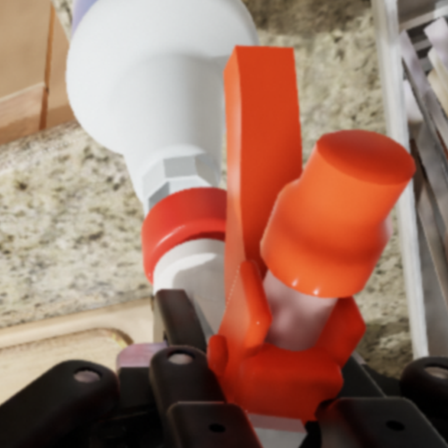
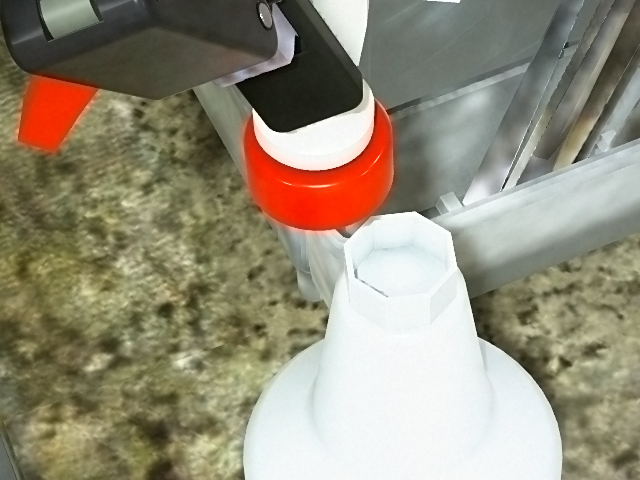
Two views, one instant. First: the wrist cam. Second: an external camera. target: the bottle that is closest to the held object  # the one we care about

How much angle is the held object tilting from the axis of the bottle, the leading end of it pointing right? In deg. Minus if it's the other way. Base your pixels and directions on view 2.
1
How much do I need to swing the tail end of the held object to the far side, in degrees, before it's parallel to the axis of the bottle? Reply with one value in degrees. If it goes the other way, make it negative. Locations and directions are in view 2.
0
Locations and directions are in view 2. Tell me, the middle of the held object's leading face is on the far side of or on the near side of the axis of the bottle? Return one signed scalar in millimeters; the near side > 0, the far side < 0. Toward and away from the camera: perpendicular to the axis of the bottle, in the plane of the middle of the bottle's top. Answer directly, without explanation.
0.6
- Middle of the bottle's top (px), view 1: [181, 206]
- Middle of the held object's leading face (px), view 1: [196, 231]
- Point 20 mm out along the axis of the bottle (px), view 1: [186, 245]
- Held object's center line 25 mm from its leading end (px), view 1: [206, 292]
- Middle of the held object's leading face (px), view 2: [320, 172]
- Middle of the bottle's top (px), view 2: [400, 256]
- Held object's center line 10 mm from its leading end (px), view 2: [318, 144]
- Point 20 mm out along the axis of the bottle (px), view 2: [399, 204]
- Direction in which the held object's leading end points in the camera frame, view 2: [0.04, 0.60, 0.80]
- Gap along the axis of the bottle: 33.1 mm
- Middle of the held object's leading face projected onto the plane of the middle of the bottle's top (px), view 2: [324, 260]
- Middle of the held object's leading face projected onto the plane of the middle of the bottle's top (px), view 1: [185, 164]
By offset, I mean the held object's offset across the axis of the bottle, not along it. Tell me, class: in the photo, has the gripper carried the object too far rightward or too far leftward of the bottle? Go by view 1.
It has carried it too far rightward.
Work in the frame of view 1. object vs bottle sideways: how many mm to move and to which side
3.6 mm, left
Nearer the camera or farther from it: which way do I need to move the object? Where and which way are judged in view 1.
Farther from it.
